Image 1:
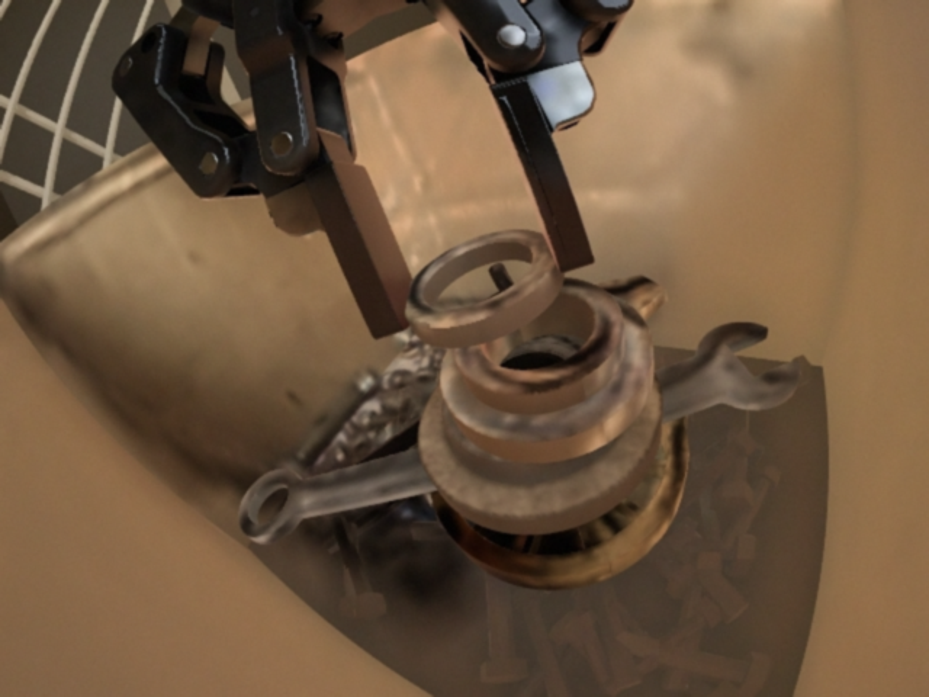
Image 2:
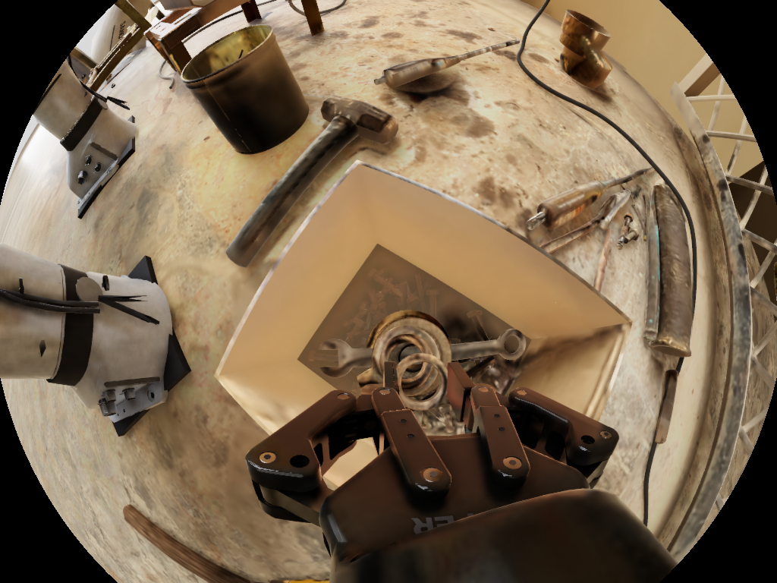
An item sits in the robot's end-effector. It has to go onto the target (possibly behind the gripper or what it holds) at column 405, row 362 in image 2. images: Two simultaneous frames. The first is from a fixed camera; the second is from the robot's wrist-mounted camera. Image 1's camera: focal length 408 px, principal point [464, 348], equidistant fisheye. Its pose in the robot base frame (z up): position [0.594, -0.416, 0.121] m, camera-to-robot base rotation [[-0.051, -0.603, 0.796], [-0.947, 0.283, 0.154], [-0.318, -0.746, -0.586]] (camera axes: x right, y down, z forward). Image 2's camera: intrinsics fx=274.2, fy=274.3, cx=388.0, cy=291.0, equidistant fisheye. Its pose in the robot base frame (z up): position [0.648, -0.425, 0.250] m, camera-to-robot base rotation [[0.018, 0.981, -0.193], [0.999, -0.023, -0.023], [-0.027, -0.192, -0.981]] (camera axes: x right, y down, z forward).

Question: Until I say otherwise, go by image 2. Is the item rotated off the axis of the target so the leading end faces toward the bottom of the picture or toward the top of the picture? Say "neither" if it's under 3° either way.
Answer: neither
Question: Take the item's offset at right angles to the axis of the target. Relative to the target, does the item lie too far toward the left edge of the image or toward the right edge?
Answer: It lies too far toward the right edge.
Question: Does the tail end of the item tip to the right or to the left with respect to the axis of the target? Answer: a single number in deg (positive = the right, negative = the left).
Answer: 4.0
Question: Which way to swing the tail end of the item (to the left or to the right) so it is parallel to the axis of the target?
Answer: Left
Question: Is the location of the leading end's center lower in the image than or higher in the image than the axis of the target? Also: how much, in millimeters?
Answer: 12.2 mm lower
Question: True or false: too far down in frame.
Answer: True
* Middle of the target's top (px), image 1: [537, 322]
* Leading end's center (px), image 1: [485, 291]
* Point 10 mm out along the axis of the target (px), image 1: [525, 280]
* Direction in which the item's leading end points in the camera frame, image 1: [0.38, 0.72, 0.58]
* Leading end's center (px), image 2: [420, 381]
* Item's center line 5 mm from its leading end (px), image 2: [421, 382]
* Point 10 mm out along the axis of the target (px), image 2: [406, 363]
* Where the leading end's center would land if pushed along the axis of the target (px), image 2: [419, 380]
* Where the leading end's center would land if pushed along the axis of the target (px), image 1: [489, 303]
